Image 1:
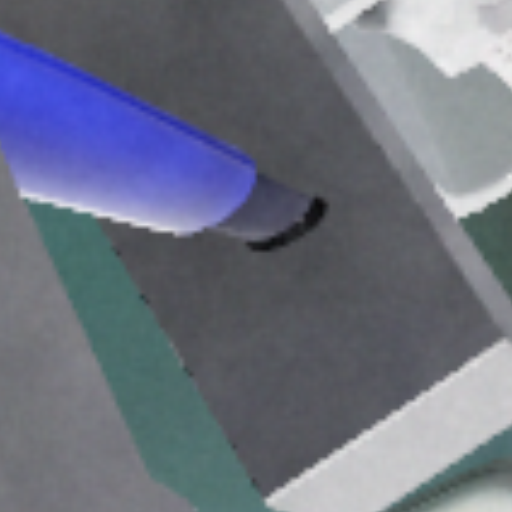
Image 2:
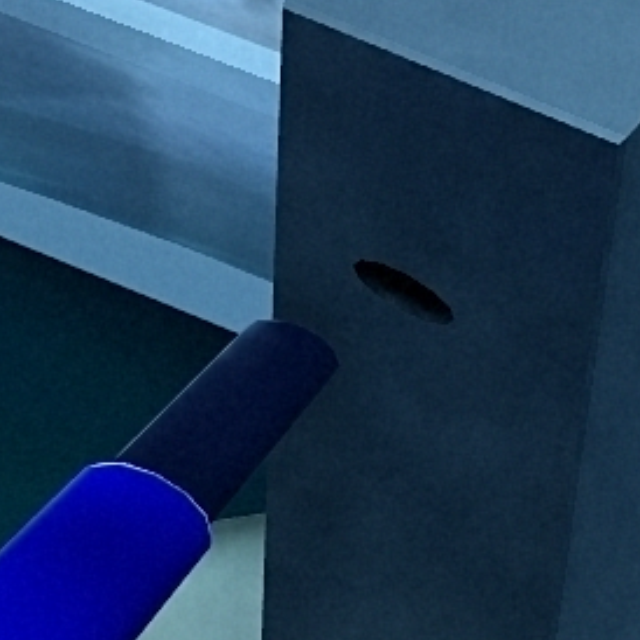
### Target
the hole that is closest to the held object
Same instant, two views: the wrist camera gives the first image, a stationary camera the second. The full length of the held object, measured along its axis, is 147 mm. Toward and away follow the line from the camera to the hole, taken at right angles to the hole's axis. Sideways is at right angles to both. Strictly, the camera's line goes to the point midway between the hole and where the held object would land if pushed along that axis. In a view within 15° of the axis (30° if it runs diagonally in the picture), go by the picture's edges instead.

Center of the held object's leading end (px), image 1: (286, 221)
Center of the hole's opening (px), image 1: (286, 224)
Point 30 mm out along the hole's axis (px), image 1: (180, 151)
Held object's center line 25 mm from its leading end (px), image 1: (186, 184)
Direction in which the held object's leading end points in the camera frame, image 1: [0.39, 0.13, 0.91]
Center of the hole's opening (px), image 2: (403, 292)
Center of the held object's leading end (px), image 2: (309, 329)
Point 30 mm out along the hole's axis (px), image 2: (154, 551)
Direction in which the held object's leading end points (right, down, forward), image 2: [0.33, -0.46, 0.83]
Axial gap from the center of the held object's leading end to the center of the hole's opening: 10.2 mm
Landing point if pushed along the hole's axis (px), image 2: (387, 250)
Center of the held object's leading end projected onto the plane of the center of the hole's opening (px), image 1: (317, 243)

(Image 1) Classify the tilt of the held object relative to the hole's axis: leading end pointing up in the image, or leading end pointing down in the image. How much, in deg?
5° up

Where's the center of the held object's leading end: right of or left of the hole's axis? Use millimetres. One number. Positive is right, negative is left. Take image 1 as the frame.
3.1

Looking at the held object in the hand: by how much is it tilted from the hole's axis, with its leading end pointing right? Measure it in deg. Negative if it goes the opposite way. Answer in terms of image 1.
2

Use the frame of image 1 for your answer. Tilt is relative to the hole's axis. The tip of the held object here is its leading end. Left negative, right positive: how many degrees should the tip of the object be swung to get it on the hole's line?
-2°

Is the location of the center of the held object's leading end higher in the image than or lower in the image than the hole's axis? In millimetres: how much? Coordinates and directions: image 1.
2.1 mm lower

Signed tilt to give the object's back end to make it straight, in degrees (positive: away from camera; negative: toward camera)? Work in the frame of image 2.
+5°

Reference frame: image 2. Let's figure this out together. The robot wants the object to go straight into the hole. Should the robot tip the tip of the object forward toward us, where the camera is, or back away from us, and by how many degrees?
Forward toward us, 5 degrees.
